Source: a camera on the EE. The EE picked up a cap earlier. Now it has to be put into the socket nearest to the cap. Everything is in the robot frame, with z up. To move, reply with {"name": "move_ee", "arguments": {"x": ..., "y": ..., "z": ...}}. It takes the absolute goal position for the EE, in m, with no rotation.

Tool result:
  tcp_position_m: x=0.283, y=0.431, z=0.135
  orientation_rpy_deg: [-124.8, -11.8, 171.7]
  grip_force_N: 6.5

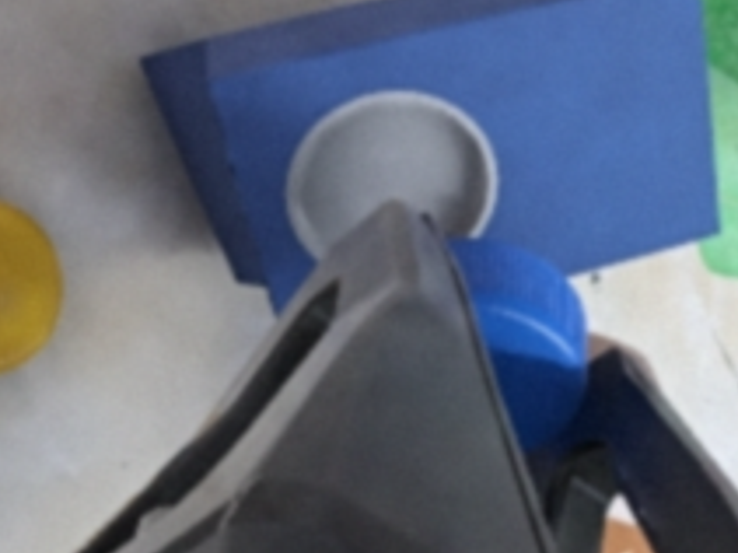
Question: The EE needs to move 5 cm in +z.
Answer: {"name": "move_ee", "arguments": {"x": 0.283, "y": 0.431, "z": 0.185}}
